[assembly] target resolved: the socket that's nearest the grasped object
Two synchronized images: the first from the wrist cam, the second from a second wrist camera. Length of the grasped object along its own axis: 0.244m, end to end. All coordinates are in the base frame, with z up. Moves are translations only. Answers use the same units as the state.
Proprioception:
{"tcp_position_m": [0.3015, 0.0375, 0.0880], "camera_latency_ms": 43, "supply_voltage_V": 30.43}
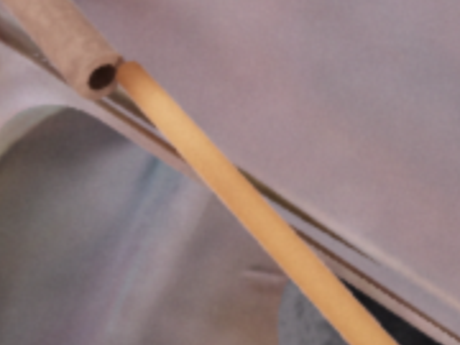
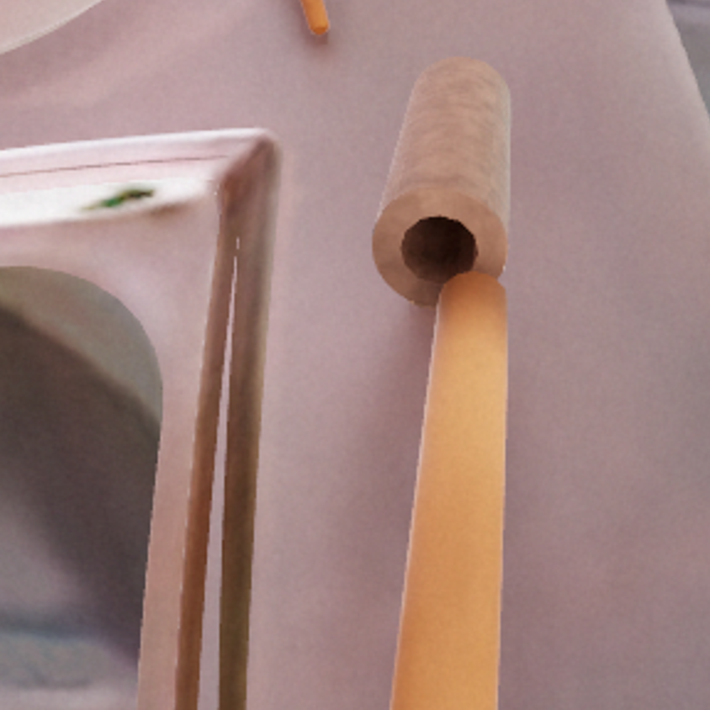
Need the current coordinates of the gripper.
[0.3015, 0.0375, 0.0880]

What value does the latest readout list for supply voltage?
30.43 V
